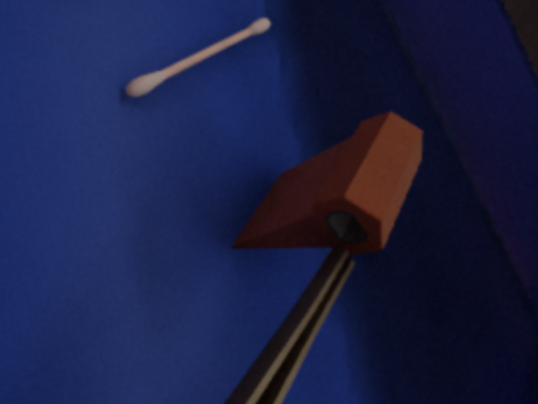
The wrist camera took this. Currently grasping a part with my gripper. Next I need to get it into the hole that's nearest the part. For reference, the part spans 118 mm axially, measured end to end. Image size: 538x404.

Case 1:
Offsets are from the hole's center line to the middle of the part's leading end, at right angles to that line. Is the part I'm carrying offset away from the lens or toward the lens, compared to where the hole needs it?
It's offset away from the lens.
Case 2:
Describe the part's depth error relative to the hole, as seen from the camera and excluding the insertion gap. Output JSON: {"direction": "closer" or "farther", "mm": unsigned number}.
{"direction": "farther", "mm": 5.7}
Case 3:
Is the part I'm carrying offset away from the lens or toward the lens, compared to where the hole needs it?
It's offset away from the lens.
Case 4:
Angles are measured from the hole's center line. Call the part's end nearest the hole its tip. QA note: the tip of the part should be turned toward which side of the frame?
Left
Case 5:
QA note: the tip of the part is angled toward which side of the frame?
Right
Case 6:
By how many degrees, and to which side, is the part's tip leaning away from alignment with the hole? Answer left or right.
4 degrees, right
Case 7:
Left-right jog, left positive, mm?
2.2 mm
